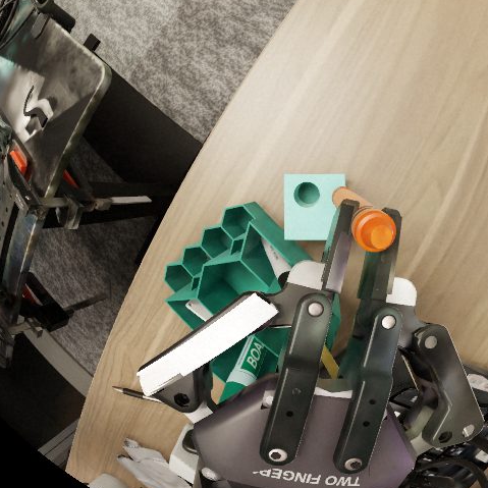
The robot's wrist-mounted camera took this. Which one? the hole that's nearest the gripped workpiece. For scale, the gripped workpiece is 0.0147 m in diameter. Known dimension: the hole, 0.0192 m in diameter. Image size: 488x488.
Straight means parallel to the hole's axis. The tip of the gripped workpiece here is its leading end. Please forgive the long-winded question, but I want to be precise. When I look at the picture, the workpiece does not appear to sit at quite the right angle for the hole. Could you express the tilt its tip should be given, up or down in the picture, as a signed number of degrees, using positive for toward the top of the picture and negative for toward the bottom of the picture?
-4°
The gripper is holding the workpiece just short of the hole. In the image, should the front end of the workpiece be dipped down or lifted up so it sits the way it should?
down
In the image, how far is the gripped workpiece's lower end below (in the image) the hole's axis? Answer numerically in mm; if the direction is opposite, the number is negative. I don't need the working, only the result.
1
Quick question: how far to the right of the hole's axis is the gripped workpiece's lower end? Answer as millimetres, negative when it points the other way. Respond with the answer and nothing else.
25
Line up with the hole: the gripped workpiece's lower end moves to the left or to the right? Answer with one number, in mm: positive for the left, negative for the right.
25
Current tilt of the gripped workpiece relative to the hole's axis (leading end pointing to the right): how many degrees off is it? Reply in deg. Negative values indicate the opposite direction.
-3
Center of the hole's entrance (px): (306, 194)
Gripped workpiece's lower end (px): (342, 196)
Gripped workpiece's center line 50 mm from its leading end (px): (352, 207)
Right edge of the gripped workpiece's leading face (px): (352, 196)
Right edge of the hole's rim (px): (319, 194)
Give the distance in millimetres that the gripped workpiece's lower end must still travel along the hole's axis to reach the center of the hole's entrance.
Can't tell exactly when looking along the axis: about 1 to 25 mm. A side view would help.
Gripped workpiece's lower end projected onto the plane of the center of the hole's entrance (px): (340, 195)
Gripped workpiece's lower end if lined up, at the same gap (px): (305, 195)
